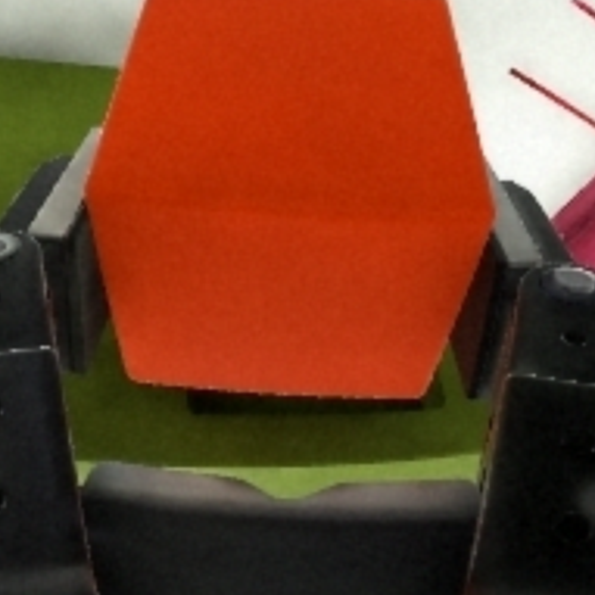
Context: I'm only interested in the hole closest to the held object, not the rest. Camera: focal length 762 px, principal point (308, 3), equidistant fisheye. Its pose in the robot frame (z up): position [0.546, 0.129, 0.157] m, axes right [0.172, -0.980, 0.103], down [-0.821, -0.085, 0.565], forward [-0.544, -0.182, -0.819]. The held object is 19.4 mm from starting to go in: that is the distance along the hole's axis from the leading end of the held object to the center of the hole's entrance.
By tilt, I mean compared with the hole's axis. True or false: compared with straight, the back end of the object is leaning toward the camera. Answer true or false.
true
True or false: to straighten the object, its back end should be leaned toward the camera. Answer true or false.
false
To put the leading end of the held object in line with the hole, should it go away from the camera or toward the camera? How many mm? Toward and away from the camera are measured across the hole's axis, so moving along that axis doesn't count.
8.8 mm away
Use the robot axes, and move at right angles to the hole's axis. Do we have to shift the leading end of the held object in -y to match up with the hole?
yes
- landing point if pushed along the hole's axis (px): (267, 332)
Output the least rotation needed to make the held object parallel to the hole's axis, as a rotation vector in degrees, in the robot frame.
[0, 0, -6]
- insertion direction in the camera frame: [-0.17, 0.82, 0.54]
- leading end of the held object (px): (281, 278)
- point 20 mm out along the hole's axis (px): (326, 251)
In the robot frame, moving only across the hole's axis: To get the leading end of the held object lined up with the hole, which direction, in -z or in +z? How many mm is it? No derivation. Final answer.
6.3 mm -z
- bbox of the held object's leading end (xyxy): [125, 172, 425, 401]
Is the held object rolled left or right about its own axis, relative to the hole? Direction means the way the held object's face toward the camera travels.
left
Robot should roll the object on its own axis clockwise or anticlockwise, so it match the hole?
anticlockwise
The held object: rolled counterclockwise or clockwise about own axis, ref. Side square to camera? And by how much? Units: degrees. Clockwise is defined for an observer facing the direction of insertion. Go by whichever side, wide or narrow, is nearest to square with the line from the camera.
1.3° counterclockwise
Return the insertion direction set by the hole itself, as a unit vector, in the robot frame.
[-1.00, 0.00, 0.00]
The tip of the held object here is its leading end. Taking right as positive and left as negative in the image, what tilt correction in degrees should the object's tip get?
-5.7°
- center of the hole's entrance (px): (308, 307)
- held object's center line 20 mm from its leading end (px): (286, 209)
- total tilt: 6.0°
